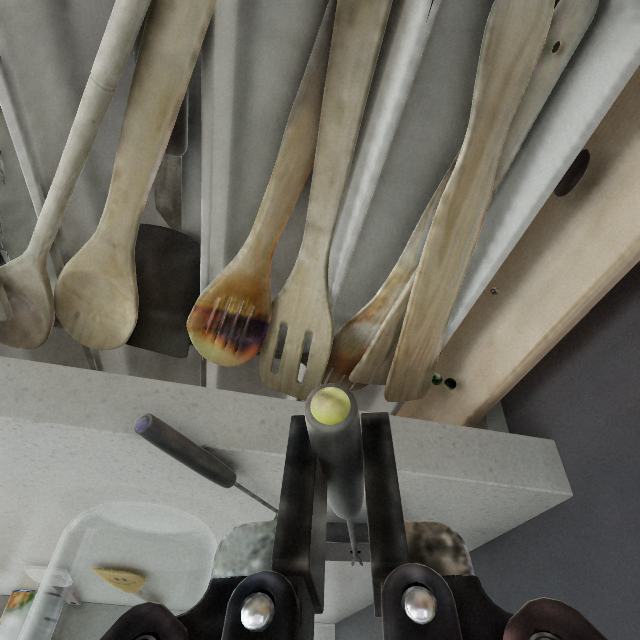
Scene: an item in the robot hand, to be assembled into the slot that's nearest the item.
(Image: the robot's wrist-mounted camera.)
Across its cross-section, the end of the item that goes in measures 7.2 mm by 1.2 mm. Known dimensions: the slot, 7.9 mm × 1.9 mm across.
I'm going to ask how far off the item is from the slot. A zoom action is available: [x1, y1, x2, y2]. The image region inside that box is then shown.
[310, 500, 410, 600]
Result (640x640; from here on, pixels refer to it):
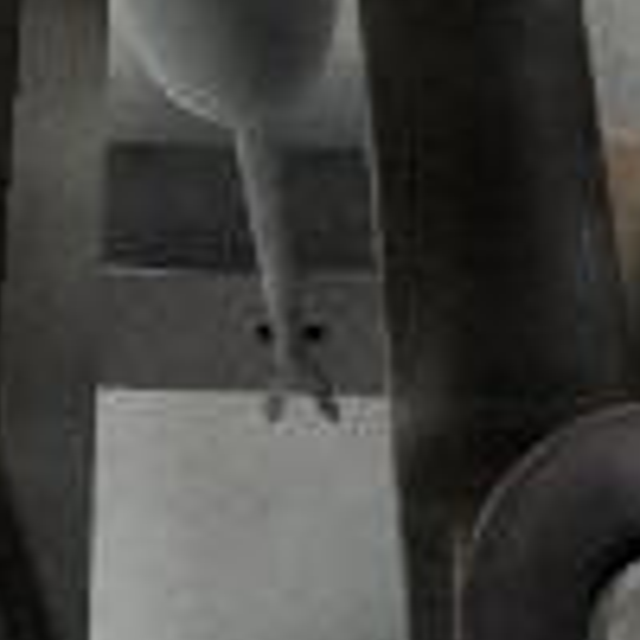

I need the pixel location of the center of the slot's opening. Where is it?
[289, 335]

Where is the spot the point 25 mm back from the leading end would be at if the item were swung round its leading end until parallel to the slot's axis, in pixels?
[302, 434]

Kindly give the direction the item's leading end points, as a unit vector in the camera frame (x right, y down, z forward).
[0.09, 0.60, 0.80]

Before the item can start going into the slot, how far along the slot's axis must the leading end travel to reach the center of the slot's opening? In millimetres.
Hard to tell when looking along the axis: about 13 to 47 mm. A look from the side would help.

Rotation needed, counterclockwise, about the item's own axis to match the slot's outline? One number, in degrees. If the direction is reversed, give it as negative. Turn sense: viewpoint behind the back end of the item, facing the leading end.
-2.4

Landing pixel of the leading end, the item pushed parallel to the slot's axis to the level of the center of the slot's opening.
[303, 408]

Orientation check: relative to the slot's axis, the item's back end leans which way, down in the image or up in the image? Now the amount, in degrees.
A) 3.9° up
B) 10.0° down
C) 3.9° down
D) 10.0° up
D

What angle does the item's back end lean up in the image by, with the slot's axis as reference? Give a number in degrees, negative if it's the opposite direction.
10.0

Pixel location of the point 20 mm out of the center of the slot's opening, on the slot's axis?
[288, 341]

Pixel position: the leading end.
[303, 418]

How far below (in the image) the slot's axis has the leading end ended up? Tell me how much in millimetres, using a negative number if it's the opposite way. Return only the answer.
6.6

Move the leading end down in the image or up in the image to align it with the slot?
Up

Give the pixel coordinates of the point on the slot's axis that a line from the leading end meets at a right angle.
[288, 341]

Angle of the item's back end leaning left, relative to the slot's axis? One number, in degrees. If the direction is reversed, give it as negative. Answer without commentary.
0.9
